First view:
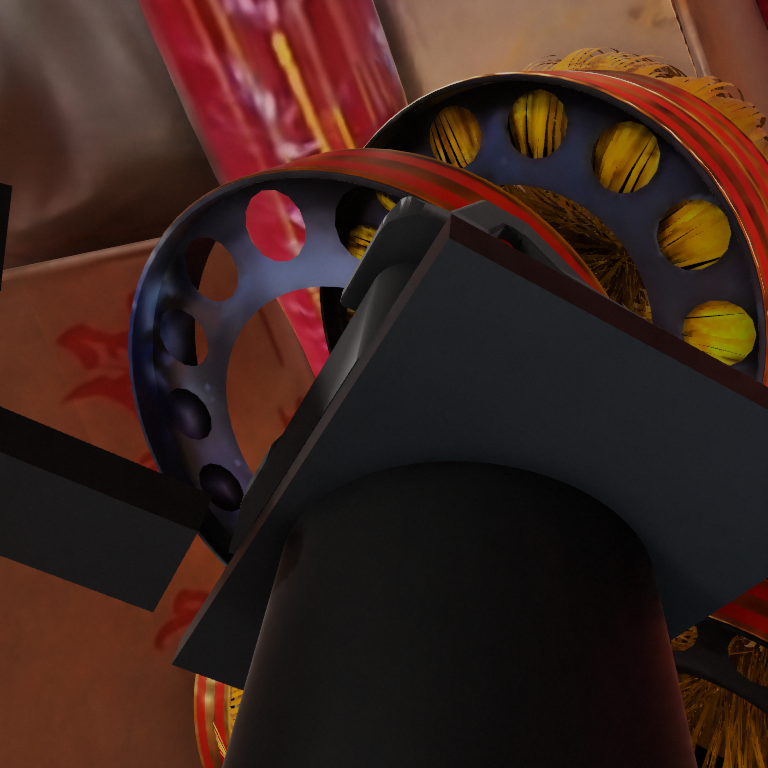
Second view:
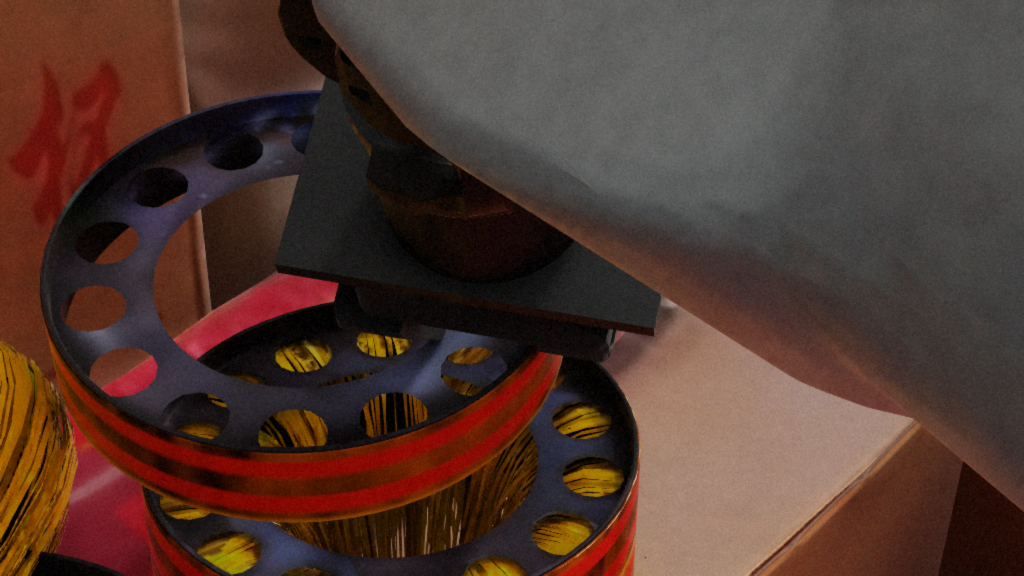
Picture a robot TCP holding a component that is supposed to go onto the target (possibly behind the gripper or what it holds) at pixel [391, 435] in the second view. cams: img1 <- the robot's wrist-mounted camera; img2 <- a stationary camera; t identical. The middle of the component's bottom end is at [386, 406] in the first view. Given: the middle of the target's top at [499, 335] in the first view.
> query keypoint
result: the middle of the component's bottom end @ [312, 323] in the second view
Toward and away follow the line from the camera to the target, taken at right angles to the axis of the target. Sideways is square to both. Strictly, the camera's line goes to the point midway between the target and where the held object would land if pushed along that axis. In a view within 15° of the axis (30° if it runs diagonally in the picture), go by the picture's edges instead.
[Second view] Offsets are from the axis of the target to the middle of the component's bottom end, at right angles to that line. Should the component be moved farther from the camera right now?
No

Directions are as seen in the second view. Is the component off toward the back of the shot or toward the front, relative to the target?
Toward the back

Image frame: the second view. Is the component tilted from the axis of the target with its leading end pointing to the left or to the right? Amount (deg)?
1 deg right

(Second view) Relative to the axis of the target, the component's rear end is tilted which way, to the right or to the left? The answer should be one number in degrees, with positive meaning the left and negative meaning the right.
1

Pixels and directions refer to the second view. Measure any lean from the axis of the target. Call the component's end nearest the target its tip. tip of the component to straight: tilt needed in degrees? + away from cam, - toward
-10°

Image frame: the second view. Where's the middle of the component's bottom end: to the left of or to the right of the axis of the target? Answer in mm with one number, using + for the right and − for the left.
-23.9

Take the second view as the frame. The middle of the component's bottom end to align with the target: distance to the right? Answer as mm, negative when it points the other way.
23.9
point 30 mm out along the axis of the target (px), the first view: [452, 362]
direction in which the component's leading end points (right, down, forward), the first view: [0.46, -0.42, 0.78]
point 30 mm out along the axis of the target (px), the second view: [388, 363]
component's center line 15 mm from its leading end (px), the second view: [309, 291]
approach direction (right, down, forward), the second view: [-0.01, 0.83, 0.56]
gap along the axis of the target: 36.5 mm
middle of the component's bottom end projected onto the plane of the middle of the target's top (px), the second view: [318, 411]
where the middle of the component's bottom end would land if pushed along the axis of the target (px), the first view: [445, 372]

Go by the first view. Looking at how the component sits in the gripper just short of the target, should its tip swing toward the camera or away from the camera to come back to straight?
Its tip should swing 5° toward the camera.
